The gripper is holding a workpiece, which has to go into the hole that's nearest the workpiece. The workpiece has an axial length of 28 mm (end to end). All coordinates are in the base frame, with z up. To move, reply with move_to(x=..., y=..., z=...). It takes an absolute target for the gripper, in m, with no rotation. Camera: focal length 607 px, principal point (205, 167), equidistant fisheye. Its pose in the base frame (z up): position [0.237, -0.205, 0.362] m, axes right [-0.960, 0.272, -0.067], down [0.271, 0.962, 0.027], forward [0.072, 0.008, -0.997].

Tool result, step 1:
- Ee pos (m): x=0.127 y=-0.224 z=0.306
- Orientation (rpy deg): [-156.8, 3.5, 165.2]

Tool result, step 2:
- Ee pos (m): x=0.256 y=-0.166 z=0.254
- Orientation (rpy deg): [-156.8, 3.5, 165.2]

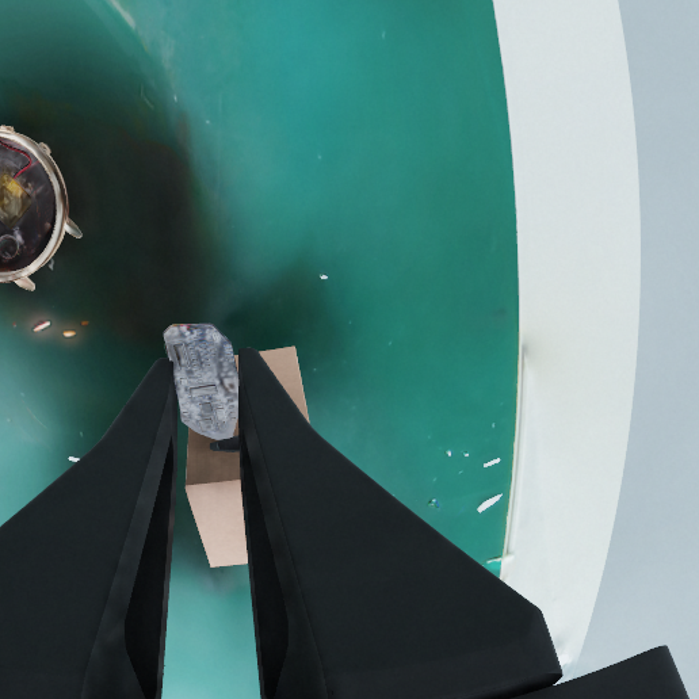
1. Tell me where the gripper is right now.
x=0.256 y=-0.166 z=0.254
